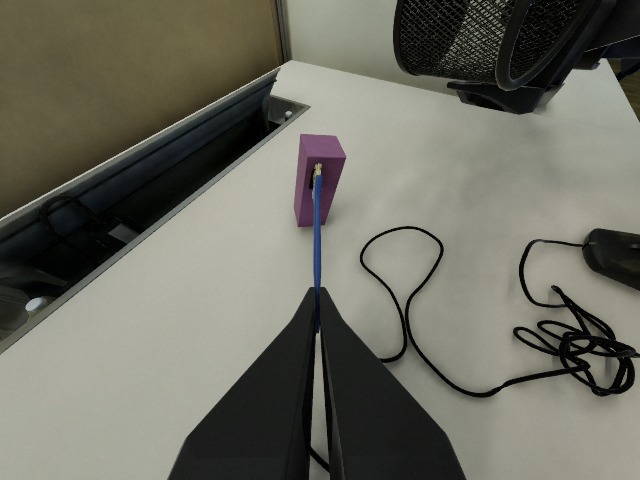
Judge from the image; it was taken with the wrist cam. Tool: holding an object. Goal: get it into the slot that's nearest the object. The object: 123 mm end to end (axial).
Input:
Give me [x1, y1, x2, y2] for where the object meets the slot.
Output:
[250, 120, 390, 260]
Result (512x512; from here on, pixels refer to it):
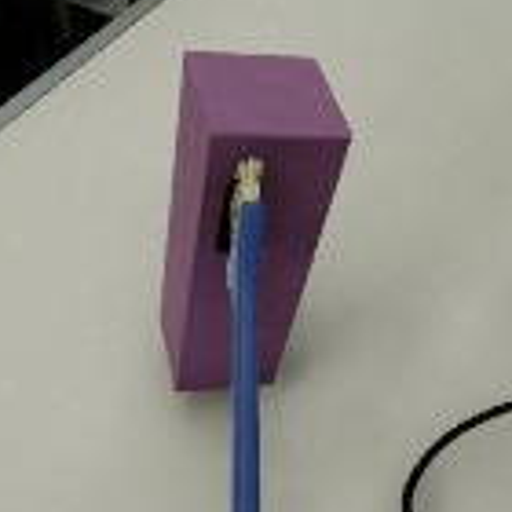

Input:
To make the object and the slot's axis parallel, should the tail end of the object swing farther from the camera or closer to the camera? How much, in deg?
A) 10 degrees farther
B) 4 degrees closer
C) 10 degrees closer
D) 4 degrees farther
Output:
D

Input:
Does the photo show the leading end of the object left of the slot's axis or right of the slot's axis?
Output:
Right

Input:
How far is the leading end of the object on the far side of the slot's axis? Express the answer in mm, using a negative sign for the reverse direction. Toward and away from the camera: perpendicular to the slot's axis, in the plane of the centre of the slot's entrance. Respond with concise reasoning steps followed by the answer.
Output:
Leading end at (244, 188), slot at (236, 215)
Gap along the axis ≈ 1.3 mm
Pushed straight in, it lands at (243, 185)
Its miss has a component of 26.6 px closer to the camera
Scale that way ≈ 3.37 px/mm
Offset = 26.6 / 3.37 = 7.9 mm
So: -7.9

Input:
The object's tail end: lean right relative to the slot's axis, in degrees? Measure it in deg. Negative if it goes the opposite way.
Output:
-12

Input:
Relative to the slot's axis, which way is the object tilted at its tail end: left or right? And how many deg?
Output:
Left, 12 degrees

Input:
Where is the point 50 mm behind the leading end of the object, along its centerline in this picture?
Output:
(244, 360)

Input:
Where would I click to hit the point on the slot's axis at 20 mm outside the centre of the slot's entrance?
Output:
(255, 275)

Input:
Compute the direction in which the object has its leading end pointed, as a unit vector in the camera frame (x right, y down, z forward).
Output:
[-0.01, -0.85, 0.53]

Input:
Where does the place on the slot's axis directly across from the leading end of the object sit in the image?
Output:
(237, 219)
